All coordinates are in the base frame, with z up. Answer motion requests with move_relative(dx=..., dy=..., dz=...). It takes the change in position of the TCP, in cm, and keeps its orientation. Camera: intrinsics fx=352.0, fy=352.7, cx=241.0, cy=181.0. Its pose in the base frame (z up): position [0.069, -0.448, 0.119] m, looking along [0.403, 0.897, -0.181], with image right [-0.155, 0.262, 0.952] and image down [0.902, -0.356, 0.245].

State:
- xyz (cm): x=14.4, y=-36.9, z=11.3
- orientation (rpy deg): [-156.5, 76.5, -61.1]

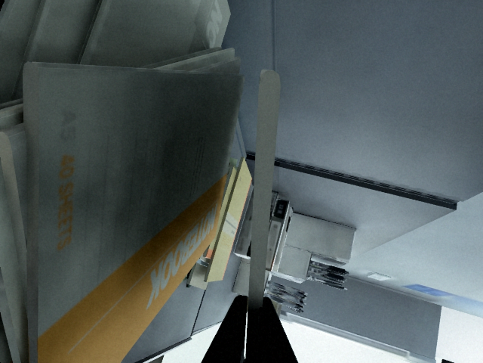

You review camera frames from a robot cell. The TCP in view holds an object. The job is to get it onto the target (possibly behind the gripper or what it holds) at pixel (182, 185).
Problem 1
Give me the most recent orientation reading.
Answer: [-156.5, 76.5, -61.1]

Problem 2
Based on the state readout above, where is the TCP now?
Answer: x=14.4, y=-36.9, z=11.3
